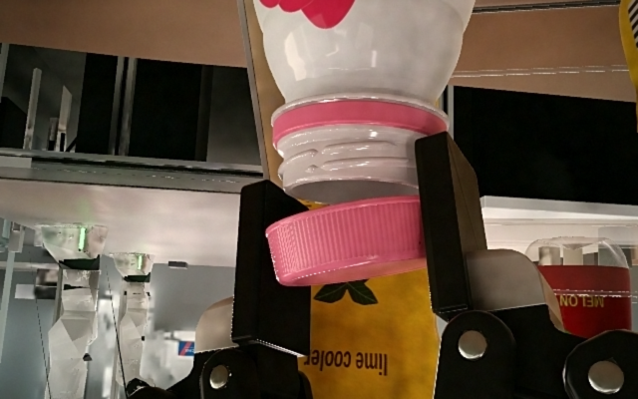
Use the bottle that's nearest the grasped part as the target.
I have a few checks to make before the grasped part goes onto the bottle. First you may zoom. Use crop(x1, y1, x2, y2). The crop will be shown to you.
crop(230, 90, 500, 360)
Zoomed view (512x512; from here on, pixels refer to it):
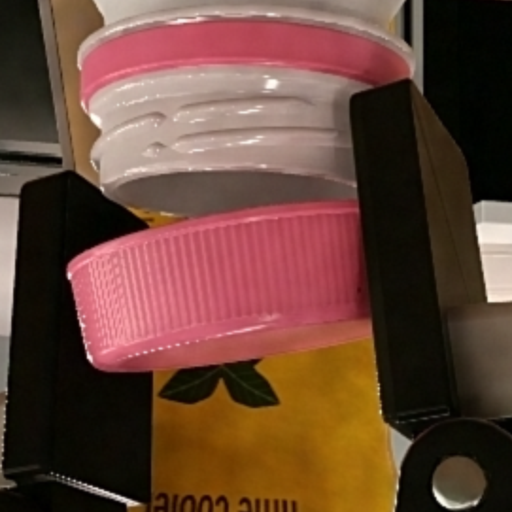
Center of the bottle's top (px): (240, 198)
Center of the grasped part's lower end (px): (241, 245)
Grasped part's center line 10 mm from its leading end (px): (255, 329)
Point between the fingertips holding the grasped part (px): (239, 155)
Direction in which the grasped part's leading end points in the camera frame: [-0.14, -0.97, 0.22]
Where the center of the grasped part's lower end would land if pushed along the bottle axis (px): (243, 190)
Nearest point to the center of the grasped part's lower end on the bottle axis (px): (239, 251)
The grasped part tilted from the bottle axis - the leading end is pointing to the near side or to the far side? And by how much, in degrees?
Far side, 1.4°
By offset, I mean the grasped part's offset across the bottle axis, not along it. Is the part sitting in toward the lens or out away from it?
in
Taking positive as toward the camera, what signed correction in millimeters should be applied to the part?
-5 mm
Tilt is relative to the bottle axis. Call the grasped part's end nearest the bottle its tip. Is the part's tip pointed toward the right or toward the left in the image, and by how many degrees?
Toward the left, 10.5°
